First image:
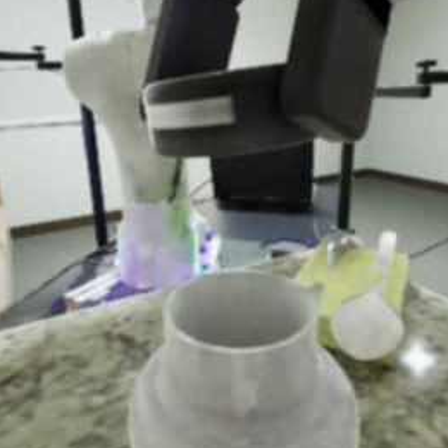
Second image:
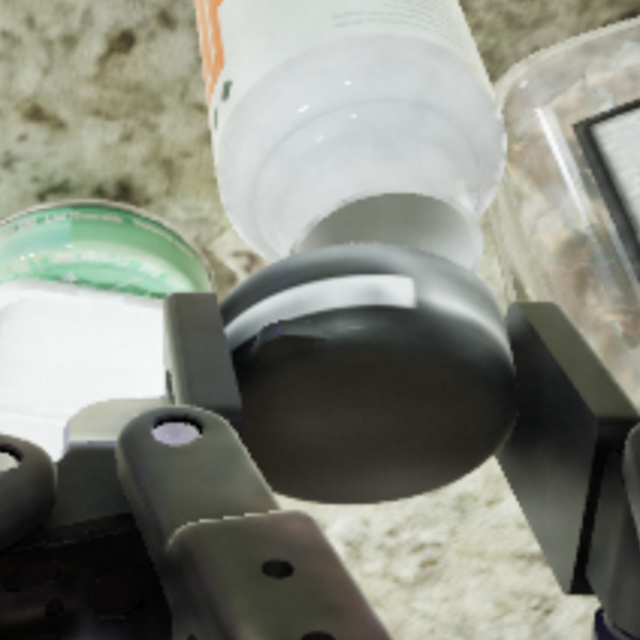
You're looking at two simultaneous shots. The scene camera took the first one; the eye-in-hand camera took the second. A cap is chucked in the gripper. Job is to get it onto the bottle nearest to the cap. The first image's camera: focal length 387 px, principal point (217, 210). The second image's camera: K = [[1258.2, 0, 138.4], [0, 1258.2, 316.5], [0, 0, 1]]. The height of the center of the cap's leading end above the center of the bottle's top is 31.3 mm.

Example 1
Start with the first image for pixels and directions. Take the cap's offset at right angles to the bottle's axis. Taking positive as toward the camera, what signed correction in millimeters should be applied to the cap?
+19 mm
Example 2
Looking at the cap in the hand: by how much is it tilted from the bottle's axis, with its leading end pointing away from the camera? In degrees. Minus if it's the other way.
+1
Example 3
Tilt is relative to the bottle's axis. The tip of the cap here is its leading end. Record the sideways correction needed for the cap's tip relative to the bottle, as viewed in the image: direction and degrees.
Left, 6°
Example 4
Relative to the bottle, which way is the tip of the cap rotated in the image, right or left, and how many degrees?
Right, 6 degrees
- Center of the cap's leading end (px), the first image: (240, 138)
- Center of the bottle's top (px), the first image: (239, 303)
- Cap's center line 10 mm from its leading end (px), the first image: (235, 93)
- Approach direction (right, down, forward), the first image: [0.04, 0.95, 0.30]
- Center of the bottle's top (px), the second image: (384, 261)
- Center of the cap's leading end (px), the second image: (351, 341)
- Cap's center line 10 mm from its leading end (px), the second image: (357, 401)
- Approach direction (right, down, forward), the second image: [-0.04, -0.72, 0.70]
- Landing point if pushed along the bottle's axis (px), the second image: (319, 191)
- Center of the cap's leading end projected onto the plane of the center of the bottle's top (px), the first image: (242, 263)
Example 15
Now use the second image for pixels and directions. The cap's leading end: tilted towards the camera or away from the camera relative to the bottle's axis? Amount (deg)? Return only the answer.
Towards, 3°
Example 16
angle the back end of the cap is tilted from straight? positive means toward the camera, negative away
-3°
